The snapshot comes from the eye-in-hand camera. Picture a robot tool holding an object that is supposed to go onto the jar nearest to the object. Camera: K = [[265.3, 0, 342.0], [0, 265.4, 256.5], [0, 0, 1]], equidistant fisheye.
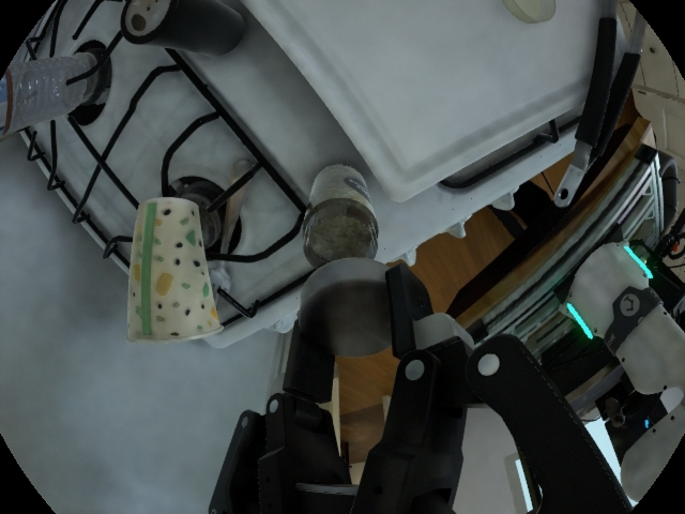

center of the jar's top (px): [340, 247]
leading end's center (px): [353, 301]
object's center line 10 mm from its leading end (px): [354, 318]
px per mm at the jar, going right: 2.0
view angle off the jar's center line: 32.2°
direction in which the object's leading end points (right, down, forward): [-0.01, -0.53, 0.85]
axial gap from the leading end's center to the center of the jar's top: 32.7 mm
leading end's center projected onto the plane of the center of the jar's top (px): [350, 258]

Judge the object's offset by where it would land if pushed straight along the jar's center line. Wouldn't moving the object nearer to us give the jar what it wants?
Yes

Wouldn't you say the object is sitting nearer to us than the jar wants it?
No

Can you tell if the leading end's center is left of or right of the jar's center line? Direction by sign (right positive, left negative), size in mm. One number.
5.2

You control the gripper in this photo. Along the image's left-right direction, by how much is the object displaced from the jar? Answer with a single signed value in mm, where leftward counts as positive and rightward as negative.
-5.2 mm
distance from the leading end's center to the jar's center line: 8.6 mm
